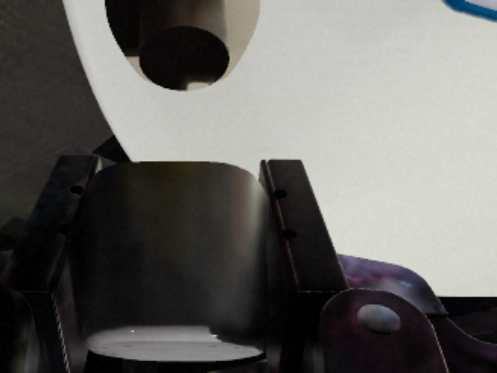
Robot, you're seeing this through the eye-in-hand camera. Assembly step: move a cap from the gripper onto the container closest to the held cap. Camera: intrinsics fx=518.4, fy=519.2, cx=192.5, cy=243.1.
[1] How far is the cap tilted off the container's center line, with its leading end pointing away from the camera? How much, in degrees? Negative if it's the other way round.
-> -7
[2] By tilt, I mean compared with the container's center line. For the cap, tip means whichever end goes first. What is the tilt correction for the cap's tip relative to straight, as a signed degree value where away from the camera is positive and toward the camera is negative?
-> +7°
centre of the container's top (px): [185, 61]
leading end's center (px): [178, 216]
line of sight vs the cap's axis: 71 deg
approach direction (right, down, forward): [-0.02, -0.92, 0.38]
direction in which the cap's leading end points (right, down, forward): [0.00, -0.96, 0.28]
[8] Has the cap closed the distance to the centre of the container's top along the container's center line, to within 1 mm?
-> no
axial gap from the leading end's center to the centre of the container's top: 34.2 mm
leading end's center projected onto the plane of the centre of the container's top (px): [177, 61]
